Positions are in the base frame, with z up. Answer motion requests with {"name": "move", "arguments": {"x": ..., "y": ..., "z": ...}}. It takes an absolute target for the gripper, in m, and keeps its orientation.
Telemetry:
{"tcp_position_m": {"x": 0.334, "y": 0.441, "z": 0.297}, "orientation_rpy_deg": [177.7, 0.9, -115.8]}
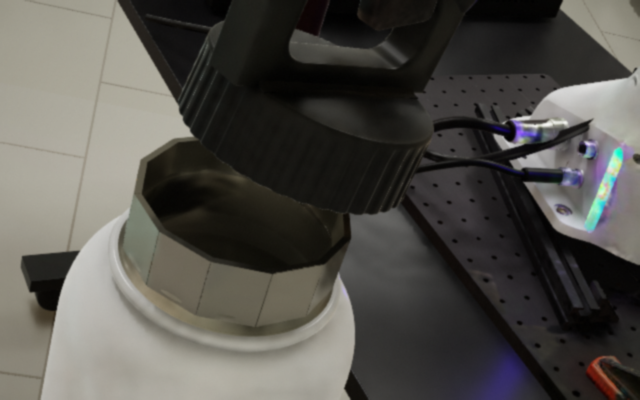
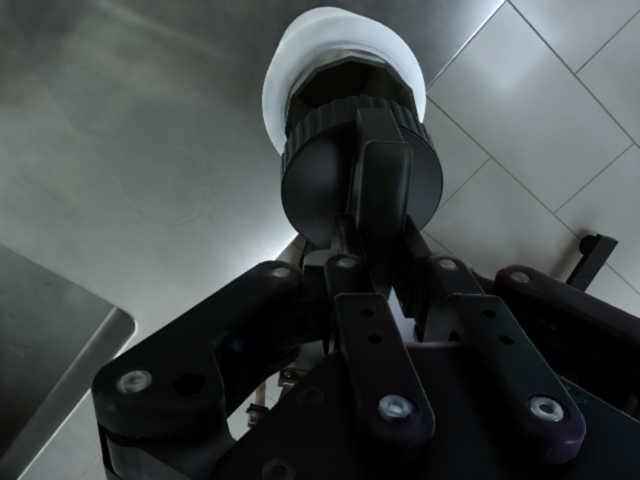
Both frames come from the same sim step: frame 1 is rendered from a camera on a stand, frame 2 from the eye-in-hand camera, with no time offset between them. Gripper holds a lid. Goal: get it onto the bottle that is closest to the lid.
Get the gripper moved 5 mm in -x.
{"name": "move", "arguments": {"x": 0.329, "y": 0.441, "z": 0.297}}
